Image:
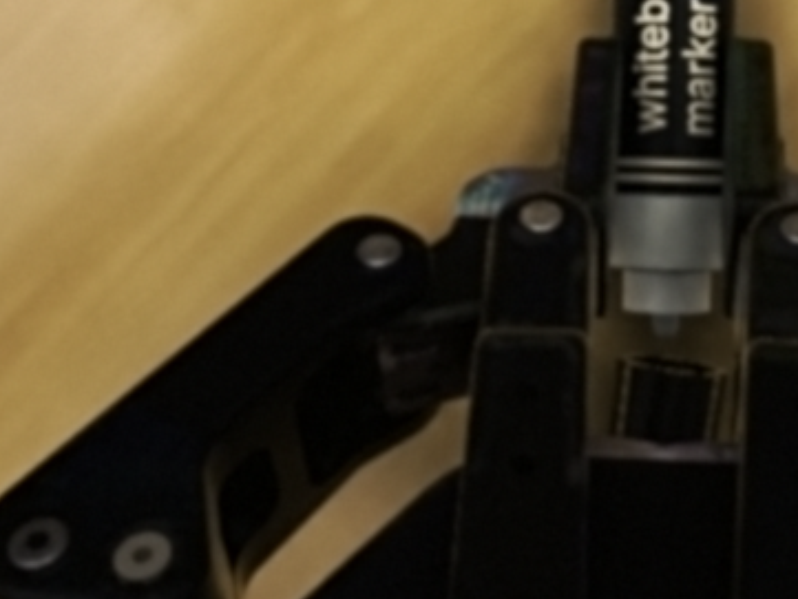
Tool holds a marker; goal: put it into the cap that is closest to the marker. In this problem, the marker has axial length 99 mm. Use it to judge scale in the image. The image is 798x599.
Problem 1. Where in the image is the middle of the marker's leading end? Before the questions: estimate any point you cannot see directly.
(665, 337)
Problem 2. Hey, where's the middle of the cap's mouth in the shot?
(672, 364)
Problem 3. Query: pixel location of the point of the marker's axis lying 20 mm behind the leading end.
(668, 203)
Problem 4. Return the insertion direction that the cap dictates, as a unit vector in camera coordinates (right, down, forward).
[-0.14, 0.99, 0.01]
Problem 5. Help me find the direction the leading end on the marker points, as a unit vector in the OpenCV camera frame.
[-0.03, 1.00, 0.01]
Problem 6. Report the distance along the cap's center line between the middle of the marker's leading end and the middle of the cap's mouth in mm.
3.5 mm
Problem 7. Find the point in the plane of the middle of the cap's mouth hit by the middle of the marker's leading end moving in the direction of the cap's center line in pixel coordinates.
(662, 361)
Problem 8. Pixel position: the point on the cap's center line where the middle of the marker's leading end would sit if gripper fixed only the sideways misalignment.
(675, 340)
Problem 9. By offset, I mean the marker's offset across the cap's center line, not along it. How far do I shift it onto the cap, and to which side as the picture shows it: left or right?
1.6 mm to the right
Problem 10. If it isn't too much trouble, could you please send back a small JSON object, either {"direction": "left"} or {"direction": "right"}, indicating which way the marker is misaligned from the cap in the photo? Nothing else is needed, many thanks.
{"direction": "left"}
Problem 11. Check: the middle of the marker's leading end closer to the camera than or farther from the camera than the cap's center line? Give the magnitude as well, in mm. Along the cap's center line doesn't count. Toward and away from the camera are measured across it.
Unclear from this view: probably between 7.0 mm closer and 5.0 mm farther. A closer look or another angle would help.
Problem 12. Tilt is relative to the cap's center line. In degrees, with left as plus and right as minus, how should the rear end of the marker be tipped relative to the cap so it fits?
-7°
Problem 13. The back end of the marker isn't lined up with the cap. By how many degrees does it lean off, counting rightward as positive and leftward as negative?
-7°
